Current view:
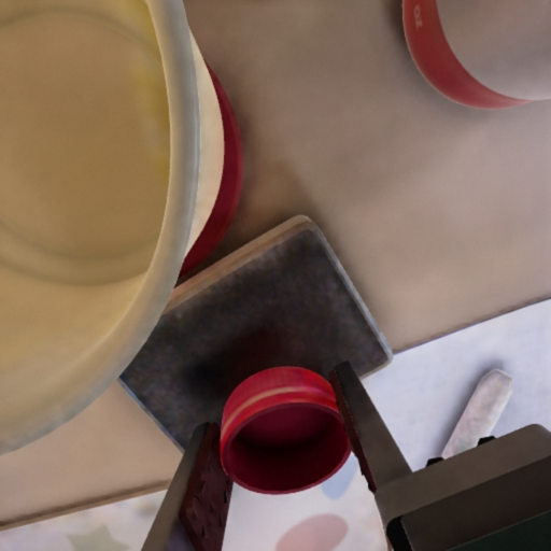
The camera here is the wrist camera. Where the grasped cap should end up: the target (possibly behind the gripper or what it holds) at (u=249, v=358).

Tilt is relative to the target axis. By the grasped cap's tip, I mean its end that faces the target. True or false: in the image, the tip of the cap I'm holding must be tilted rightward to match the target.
True
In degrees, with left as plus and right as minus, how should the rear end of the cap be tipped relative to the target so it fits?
+2.6°
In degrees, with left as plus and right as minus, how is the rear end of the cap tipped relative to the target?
-2.6°
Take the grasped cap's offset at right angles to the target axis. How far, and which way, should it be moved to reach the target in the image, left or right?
9.1 mm left
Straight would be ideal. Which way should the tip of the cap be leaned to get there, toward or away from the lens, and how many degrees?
Away from the lens, 9.9°
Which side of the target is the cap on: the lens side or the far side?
the far side
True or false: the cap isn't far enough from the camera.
False
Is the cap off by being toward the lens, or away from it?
Away from the lens, 16.0 mm.
